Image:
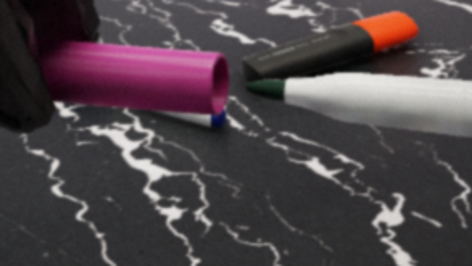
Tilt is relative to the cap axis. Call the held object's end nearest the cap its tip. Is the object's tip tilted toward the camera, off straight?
Yes.
